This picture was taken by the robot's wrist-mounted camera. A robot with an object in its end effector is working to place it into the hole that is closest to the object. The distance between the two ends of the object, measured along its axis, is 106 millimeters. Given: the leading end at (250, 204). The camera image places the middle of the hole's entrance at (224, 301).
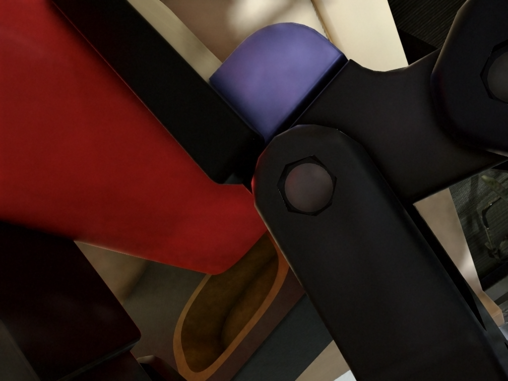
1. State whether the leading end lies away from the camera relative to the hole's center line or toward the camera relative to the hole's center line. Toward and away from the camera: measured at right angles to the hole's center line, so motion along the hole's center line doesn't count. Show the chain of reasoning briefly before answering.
Leading end at (250, 204), hole at (224, 301)
Gap along the axis ≈ 3.5 mm
Pushed straight in, it lands at (260, 208)
Its miss has a component of 12.3 px toward the camera
Scale that way ≈ 2.36 px/mm
Offset = 12.3 / 2.36 = 5.2 mm
Answer: toward

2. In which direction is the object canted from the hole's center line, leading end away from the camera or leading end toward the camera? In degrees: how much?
away, 8°
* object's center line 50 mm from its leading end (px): (60, 124)
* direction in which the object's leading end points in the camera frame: [0.65, 0.30, 0.70]
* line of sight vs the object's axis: 45°
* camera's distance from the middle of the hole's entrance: 11.4 cm
